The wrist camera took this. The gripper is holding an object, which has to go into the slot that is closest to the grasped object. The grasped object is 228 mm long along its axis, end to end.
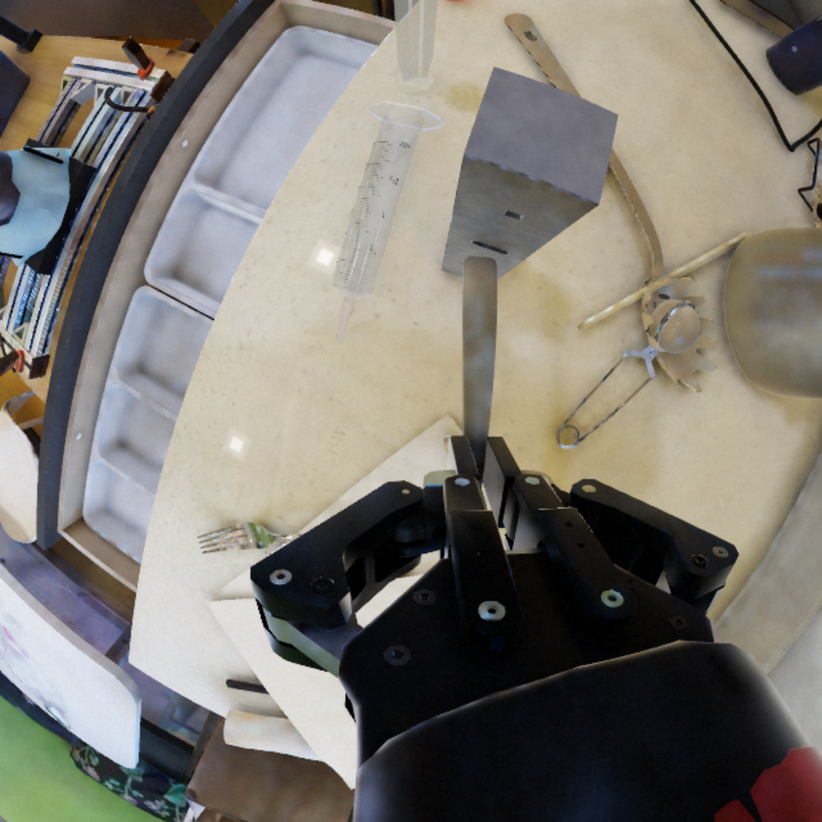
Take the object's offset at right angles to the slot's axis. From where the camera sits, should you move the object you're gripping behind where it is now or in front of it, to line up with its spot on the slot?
Behind

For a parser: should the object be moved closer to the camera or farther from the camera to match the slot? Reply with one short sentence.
It should be moved farther from the camera.

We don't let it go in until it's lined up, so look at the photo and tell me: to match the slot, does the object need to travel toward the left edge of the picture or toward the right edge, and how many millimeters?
Toward the right edge, 3.0 mm

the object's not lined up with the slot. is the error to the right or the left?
to the left

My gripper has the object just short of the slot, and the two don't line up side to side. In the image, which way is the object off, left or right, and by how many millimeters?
Left, 3.0 mm

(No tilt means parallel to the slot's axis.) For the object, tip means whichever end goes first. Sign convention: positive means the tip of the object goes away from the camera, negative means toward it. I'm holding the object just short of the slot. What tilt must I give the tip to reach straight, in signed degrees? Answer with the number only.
-5

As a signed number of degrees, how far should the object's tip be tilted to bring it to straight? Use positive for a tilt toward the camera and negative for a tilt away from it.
+5°

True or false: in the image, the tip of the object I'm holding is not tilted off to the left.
False

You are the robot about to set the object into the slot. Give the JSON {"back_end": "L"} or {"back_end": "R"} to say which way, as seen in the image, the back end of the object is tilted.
{"back_end": "R"}

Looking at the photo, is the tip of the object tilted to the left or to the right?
To the left.
